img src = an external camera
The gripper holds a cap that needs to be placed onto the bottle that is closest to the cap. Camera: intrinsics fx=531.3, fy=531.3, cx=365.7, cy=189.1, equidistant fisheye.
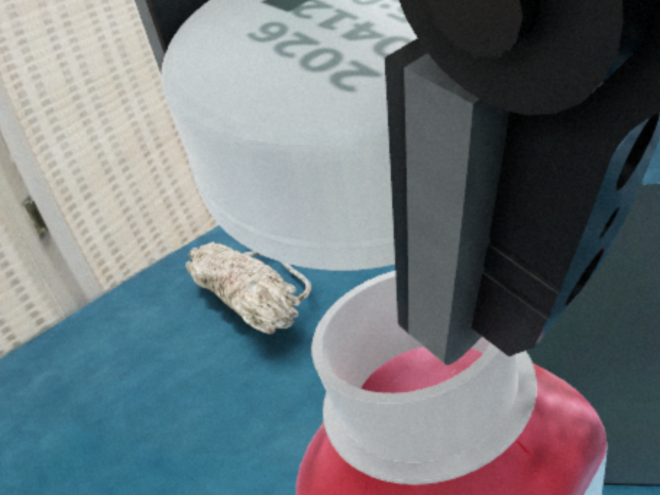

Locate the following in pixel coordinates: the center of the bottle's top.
(408, 324)
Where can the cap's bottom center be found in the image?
(353, 137)
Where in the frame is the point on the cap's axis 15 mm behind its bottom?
(341, 35)
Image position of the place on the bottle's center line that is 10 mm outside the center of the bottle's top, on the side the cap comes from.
(394, 277)
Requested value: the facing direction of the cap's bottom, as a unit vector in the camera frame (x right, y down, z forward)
[0.07, 0.68, 0.73]
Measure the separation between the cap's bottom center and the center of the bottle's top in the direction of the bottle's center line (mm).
35.5 mm
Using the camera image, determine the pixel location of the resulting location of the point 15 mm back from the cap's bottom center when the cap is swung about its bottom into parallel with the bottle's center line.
(320, 23)
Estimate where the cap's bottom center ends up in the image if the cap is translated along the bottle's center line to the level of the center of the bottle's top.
(413, 344)
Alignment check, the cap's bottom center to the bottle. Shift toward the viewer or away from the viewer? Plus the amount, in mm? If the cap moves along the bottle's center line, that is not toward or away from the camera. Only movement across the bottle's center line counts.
Away, 5.1 mm
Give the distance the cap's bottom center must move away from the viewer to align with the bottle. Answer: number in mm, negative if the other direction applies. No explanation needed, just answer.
5.1
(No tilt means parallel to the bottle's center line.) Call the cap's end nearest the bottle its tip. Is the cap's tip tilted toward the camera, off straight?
No.
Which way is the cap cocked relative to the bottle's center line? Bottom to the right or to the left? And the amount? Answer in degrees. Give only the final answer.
Left, 7°
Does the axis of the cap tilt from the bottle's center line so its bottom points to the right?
No
